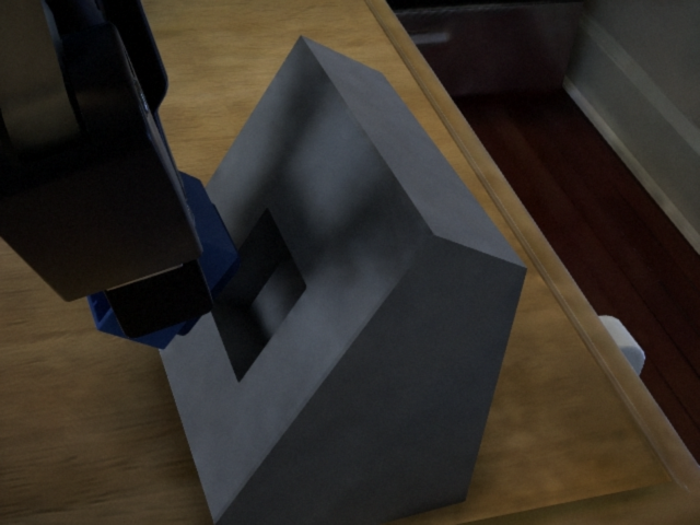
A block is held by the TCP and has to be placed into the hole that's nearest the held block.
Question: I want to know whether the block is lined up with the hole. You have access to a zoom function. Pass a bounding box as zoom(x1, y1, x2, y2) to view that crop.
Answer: zoom(0, 125, 400, 525)
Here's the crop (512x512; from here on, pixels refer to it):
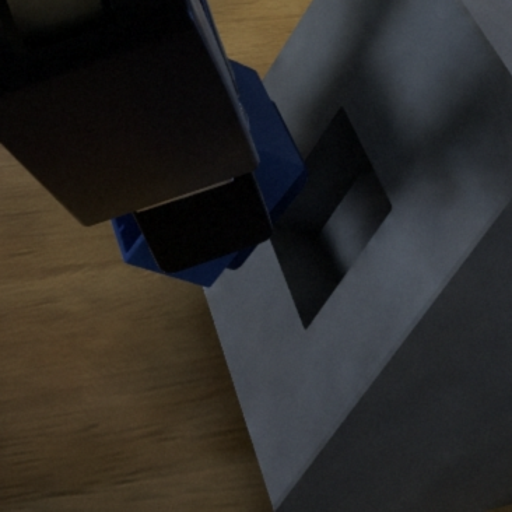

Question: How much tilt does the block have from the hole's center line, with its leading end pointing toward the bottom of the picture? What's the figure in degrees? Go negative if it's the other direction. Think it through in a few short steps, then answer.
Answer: Leading end at (253, 184)
10 mm back along its center line: (211, 169)
If it were straight, that would be at (208, 171)
The difference has a component of 3.4 px toward the top of the picture
At about 5.25 px/mm, that's 3.4 / 5.25 = 0.6 mm
Its rear end leans asin(0.6 / 10) = 3° that way, so its leading end points toward the bottom of the picture
Final answer: 3

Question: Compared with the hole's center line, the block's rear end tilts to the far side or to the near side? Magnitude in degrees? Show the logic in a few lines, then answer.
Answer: Leading end at (253, 184)
10 mm back along its center line: (211, 169)
If it were straight, that would be at (208, 171)
The difference has a component of 2.0 px to the near side
At about 2.38 px/mm, that's 2.0 / 2.38 = 0.8 mm
Its rear end leans asin(0.8 / 10) = 5° that way, so its leading end points to the far side
Final answer: 5° to the near side

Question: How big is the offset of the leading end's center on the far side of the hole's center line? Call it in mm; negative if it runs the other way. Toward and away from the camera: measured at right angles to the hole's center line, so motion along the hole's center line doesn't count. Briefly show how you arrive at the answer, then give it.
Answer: Leading end at (253, 184), hole at (323, 215)
Gap along the axis ≈ 14.7 mm
Pushed straight in, it lands at (315, 201)
Its miss has a component of 11.6 px to the far side
Scale that way ≈ 2.62 px/mm
Offset = 11.6 / 2.62 = 4.4 mm
Final answer: 4.4

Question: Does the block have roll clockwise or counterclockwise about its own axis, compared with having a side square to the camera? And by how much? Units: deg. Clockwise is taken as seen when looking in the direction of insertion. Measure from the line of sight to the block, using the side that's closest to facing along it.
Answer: 29° clockwise

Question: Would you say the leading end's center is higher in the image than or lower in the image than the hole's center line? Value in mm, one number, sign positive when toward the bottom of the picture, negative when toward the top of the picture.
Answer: -2.3

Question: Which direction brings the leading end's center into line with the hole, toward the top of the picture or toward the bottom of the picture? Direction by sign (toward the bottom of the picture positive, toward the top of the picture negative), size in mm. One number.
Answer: 2.3

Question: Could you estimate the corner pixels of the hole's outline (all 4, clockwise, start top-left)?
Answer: (341, 104), (393, 207), (305, 331), (263, 222)

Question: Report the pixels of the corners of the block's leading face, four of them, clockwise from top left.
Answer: (272, 94), (313, 177), (233, 277), (199, 190)

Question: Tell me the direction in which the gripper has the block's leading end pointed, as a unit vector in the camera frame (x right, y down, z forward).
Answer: [0.70, 0.29, 0.65]

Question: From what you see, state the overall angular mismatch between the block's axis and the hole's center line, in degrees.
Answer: 6
